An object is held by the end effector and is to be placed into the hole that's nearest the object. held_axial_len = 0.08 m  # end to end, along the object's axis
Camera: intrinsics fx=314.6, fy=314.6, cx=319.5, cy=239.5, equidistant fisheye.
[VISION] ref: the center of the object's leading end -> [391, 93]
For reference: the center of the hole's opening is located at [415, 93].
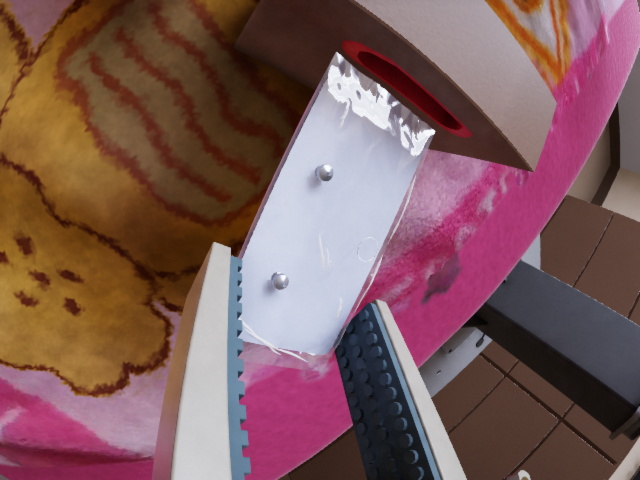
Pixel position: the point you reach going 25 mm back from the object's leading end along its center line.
[353, 176]
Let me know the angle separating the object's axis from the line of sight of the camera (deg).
64
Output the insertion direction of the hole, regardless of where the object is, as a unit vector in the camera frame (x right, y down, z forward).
[0.42, -0.89, -0.17]
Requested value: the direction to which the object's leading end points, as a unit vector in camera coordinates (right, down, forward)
[0.42, -0.90, -0.07]
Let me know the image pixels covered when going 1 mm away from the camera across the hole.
1.3
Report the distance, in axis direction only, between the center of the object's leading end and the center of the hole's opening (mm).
4.9
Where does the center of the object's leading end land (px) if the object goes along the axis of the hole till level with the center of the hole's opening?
[398, 78]
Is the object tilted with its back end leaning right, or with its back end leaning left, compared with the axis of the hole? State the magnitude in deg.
1° right
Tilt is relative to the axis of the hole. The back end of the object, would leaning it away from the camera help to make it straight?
Yes
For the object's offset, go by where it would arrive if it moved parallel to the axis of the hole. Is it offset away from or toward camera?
Toward
